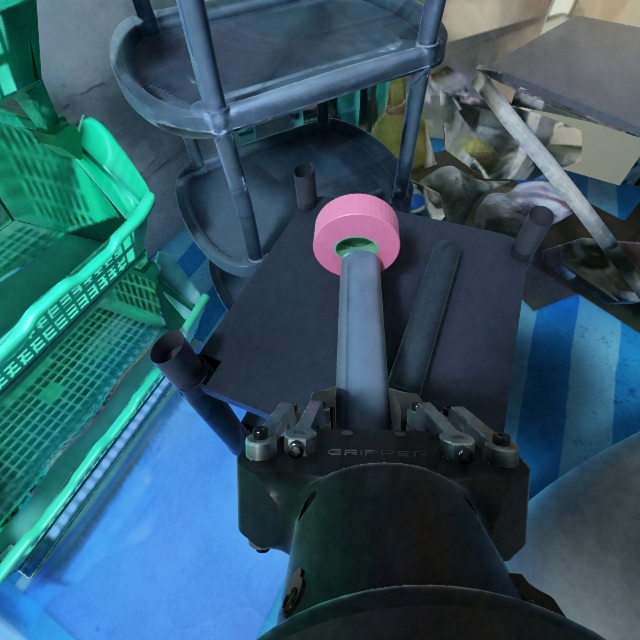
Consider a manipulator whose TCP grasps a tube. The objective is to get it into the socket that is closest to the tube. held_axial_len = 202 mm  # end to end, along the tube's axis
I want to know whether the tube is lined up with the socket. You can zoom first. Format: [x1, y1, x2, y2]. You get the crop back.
[260, 220, 470, 430]
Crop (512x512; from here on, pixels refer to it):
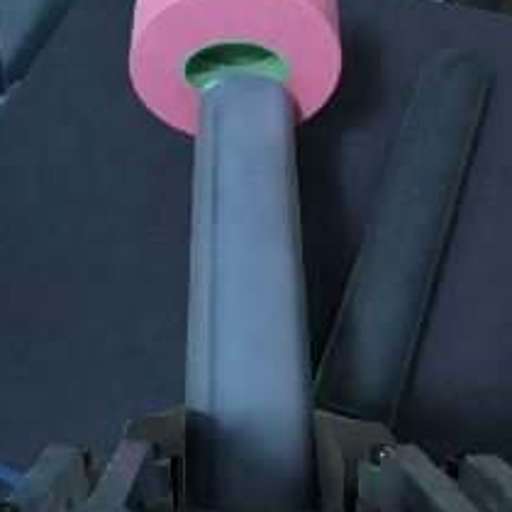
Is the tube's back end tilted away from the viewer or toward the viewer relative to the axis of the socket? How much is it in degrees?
Toward, 9 deg
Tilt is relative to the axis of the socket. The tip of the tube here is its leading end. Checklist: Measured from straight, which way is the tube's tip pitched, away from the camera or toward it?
The tip is pitched 9° away from the camera.
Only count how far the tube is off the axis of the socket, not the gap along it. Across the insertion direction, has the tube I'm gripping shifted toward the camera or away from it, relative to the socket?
It has shifted away from the camera.
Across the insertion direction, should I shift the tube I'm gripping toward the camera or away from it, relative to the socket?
I should shift it toward the camera.
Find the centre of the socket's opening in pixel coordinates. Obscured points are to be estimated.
(234, 71)
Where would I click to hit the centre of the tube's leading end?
(243, 101)
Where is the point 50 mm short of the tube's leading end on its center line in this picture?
(245, 196)
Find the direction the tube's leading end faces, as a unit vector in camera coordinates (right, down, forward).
[0.07, -0.72, 0.69]
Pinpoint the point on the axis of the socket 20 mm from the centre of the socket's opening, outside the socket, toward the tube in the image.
(233, 112)
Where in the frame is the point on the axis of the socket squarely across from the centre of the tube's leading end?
(234, 80)
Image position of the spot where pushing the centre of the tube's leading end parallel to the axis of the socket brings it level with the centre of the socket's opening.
(243, 92)
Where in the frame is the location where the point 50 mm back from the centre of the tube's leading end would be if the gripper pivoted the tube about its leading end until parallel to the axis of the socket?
(243, 212)
